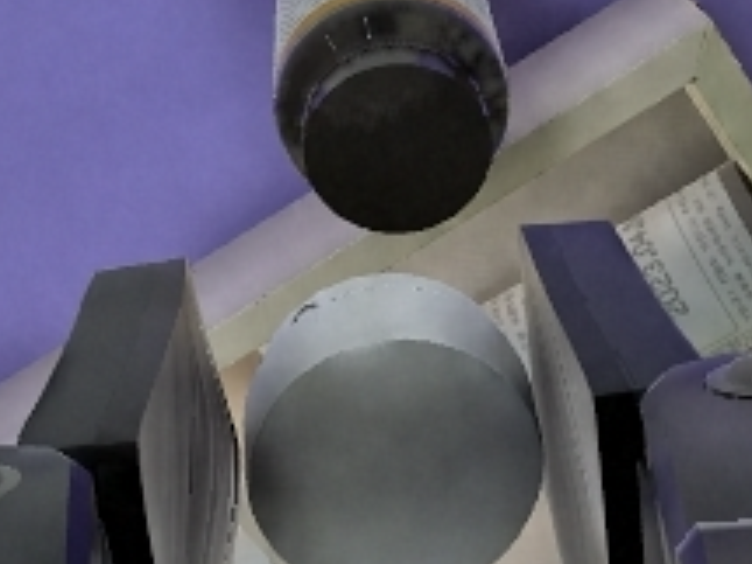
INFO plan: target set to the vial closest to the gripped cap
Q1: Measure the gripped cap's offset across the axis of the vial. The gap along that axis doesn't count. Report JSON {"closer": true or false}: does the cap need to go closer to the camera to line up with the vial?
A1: {"closer": true}
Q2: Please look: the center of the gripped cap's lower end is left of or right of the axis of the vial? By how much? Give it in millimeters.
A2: 3.0 mm left
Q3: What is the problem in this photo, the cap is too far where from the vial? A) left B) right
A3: A
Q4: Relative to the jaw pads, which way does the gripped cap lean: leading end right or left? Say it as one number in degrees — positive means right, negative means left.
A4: -1
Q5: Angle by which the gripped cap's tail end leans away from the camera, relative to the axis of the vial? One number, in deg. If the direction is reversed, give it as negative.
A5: -8
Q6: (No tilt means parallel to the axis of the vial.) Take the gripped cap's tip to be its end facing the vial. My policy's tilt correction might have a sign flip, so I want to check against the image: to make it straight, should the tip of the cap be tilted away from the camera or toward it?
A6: The tip should be tilted toward the camera.
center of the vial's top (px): (398, 151)
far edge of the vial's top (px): (406, 234)
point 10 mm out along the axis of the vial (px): (404, 198)
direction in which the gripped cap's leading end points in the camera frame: [-0.15, -0.31, 0.94]
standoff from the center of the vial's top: 35.7 mm
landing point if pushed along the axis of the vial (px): (371, 191)
